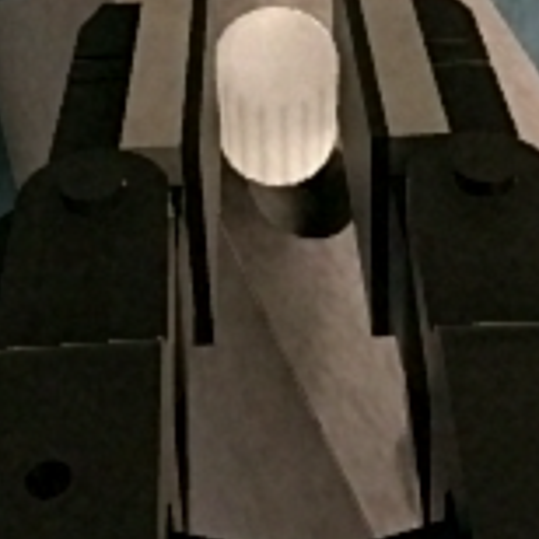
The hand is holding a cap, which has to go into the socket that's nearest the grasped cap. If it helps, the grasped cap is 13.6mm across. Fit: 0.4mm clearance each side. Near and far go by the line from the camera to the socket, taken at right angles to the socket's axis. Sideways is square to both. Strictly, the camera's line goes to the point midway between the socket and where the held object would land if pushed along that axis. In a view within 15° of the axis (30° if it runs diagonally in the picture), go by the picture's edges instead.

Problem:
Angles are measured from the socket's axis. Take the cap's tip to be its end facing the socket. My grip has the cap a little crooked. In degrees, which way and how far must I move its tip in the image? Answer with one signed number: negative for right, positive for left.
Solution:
16°

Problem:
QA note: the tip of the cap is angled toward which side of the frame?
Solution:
Right

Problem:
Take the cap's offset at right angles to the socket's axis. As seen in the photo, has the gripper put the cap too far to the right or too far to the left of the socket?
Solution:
It has put it too far to the left.

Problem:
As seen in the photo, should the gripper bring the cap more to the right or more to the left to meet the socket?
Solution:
It should bring it more to the right.

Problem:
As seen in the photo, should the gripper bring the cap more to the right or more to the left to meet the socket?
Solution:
It should bring it more to the right.

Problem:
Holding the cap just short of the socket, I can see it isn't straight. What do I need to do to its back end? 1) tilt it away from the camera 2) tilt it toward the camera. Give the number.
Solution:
1

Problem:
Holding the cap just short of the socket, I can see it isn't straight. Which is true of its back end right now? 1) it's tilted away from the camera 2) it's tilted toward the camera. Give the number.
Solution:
2

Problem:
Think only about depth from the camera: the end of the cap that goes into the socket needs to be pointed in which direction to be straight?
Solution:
Toward the camera
